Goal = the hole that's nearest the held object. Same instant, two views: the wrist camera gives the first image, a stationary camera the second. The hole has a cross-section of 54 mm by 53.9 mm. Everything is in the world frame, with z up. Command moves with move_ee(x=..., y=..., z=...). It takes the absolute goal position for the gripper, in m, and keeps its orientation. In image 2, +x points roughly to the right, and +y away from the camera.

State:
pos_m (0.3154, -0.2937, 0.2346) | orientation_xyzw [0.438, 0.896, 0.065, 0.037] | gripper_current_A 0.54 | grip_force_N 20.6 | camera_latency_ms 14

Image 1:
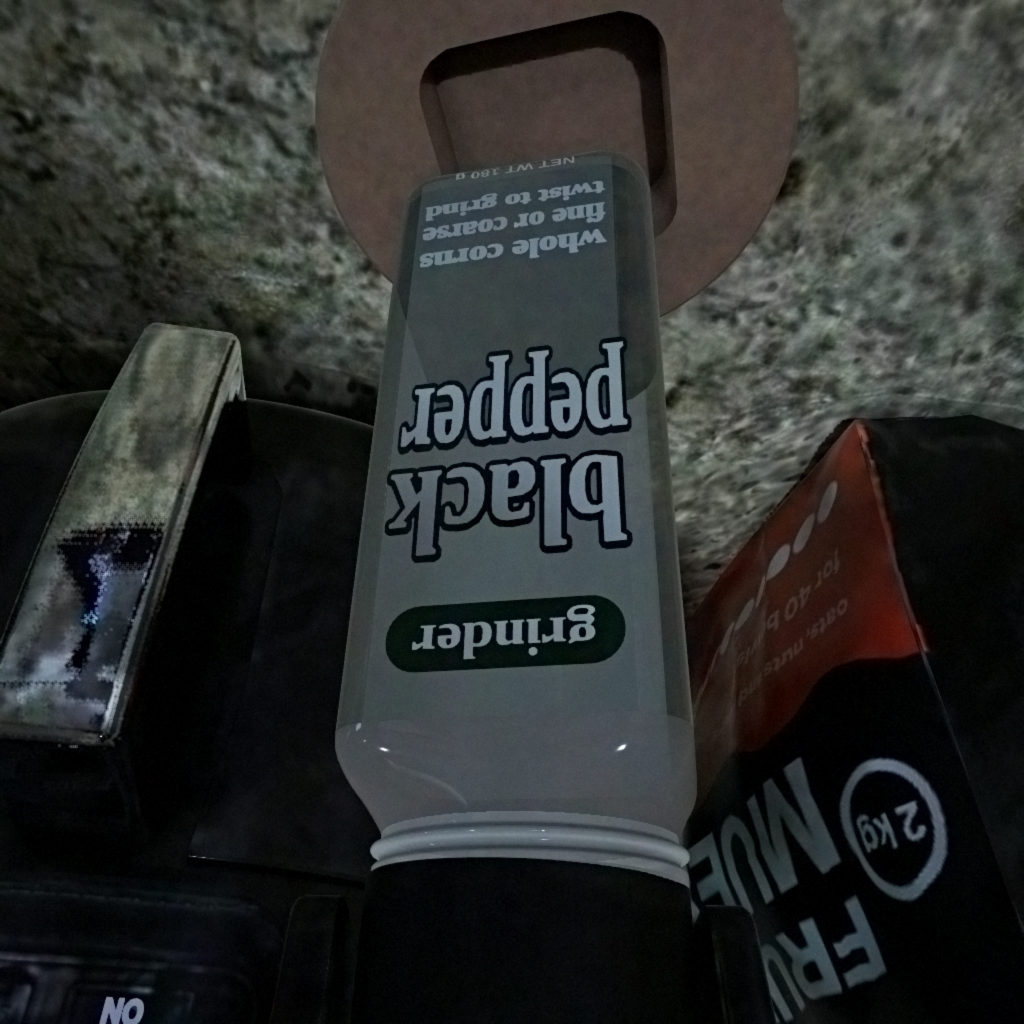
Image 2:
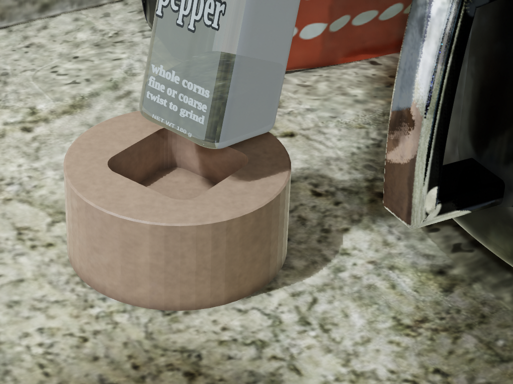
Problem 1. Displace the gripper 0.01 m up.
move_ee(x=0.3154, y=-0.2937, z=0.2446)

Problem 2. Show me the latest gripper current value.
0.54 A
